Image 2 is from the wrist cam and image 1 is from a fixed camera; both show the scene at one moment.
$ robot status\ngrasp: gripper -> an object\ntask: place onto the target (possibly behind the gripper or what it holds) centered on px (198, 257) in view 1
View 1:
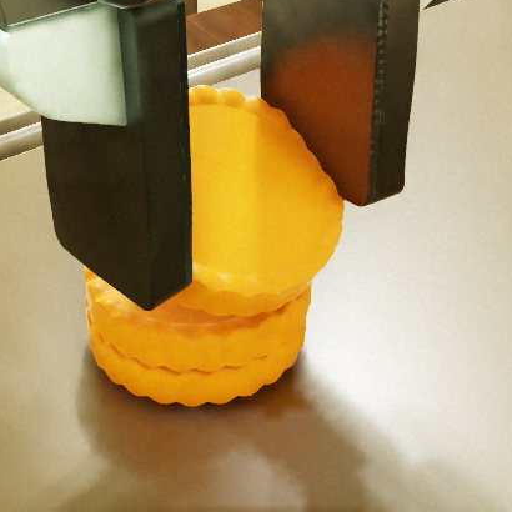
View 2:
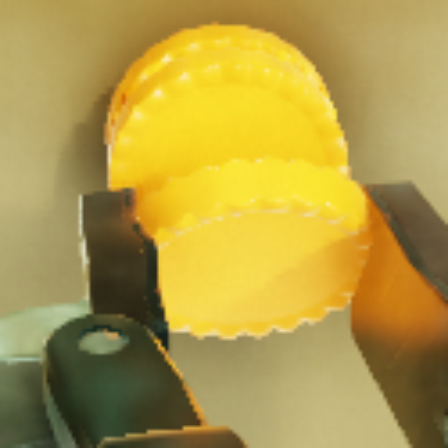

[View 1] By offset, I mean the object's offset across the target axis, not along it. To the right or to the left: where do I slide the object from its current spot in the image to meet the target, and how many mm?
To the left, 3 mm
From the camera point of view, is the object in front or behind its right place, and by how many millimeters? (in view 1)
In front, 2 mm
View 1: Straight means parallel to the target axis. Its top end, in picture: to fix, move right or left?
left
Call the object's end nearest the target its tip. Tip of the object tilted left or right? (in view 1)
Left
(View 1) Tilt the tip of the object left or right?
Right
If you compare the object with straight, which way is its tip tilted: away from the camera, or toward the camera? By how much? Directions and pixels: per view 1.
Away from the camera, 23 degrees
